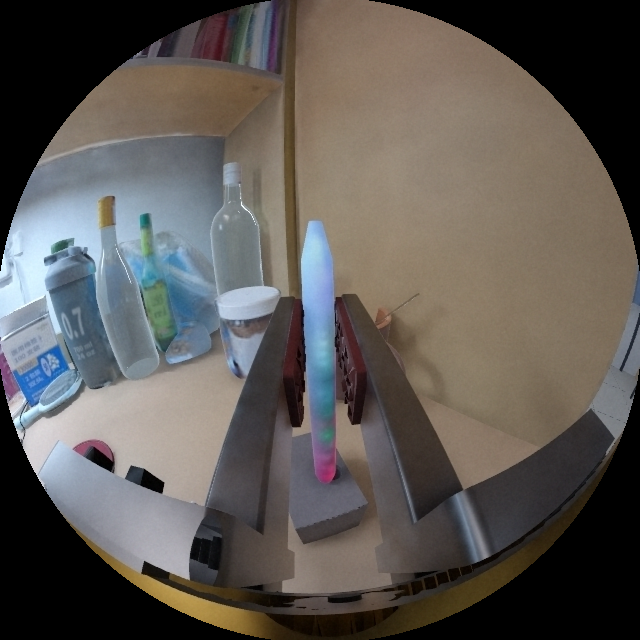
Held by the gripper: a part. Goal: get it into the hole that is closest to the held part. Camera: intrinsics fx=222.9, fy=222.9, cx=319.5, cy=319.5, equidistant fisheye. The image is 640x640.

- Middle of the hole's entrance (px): (331, 471)
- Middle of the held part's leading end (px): (325, 477)
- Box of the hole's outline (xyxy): [321, 463, 342, 480]
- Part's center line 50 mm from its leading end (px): (322, 416)
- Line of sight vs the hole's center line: 28°
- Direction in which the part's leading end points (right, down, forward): [0.04, 0.95, 0.30]
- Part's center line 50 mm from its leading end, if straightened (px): (324, 423)
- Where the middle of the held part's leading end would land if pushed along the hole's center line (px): (325, 479)
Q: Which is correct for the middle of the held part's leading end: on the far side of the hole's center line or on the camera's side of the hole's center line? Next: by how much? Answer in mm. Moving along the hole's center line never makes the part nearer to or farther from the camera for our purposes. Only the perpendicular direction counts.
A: Camera's side, 5.4 mm
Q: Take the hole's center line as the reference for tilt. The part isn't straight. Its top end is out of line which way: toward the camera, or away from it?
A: away
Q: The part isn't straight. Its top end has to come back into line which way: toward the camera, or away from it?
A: toward
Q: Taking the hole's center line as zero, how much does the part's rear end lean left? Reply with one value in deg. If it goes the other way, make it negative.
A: 1
